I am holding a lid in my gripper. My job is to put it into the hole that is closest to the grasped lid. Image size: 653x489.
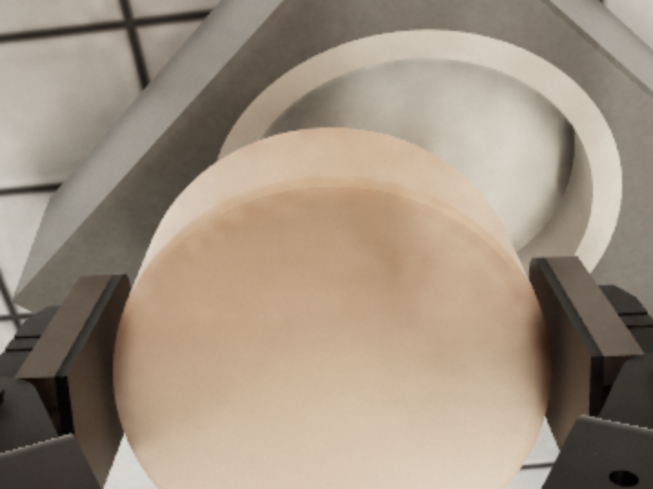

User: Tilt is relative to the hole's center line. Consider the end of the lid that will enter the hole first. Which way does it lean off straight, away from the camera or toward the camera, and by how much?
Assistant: Away from the camera, 16°

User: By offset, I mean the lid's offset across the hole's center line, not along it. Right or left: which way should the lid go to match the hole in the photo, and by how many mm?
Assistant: Right, 16.2 mm
